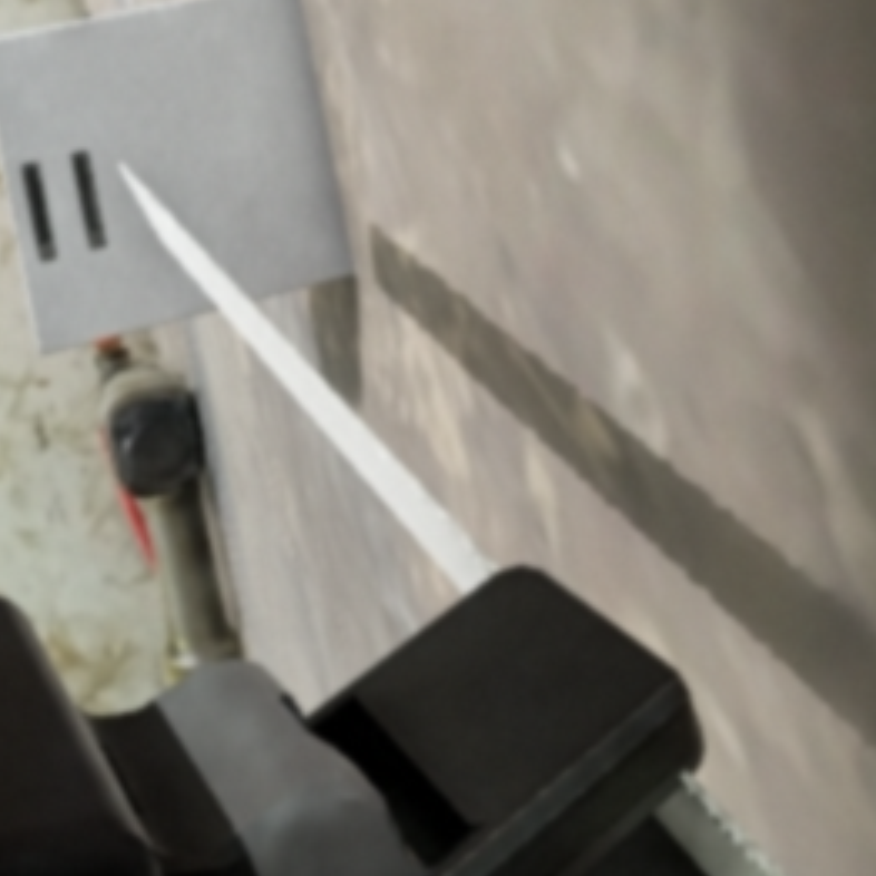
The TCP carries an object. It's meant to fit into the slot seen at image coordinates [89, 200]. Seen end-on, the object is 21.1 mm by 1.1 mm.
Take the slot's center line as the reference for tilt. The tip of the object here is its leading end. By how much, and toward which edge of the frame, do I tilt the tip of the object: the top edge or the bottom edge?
8.8° toward the bottom edge
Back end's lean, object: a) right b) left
a
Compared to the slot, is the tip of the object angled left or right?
Left.
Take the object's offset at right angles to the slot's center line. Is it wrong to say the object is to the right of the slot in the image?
No
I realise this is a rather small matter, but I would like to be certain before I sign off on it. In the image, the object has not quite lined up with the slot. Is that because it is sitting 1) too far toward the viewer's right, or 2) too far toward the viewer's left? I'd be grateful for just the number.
1
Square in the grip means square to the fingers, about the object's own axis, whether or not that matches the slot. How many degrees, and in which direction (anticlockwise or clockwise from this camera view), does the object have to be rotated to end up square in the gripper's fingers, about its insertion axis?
9.6°, clockwise
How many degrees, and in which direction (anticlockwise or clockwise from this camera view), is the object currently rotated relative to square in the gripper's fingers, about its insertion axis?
9.6°, anticlockwise
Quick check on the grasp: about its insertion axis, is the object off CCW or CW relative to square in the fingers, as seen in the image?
CCW
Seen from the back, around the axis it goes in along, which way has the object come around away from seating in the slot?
Counterclockwise
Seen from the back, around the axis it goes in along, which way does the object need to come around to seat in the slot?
Clockwise
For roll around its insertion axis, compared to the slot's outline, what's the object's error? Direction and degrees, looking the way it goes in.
Counterclockwise 19.4°
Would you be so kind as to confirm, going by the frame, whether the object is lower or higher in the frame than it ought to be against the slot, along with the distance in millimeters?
Higher, 4 mm
